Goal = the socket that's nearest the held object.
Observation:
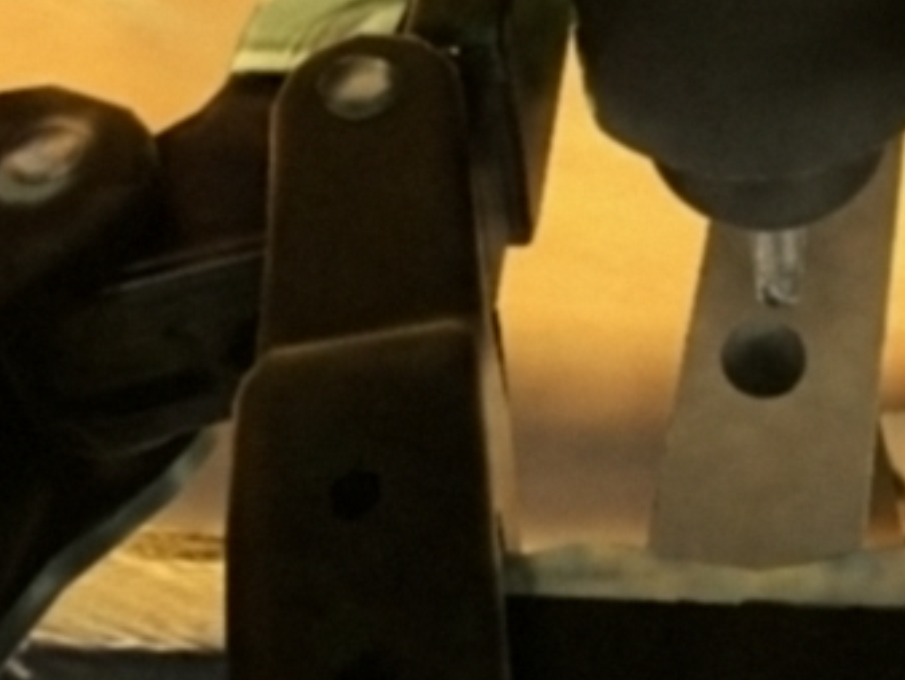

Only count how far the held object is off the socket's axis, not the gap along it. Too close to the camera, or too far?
Too far.
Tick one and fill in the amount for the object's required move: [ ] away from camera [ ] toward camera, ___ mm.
Toward camera, 4.4 mm
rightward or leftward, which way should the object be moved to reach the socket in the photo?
leftward
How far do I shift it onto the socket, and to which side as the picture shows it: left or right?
1.2 mm to the left
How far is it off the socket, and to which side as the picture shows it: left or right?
1.2 mm to the right
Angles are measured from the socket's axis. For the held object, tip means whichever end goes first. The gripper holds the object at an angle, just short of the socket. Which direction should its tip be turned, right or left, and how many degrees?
Left, 4 degrees
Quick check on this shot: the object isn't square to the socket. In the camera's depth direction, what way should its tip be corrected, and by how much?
Toward the camera, 7°
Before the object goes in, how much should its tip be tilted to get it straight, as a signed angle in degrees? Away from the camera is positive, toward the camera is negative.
-7°
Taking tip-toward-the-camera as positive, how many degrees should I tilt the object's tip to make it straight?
7 degrees
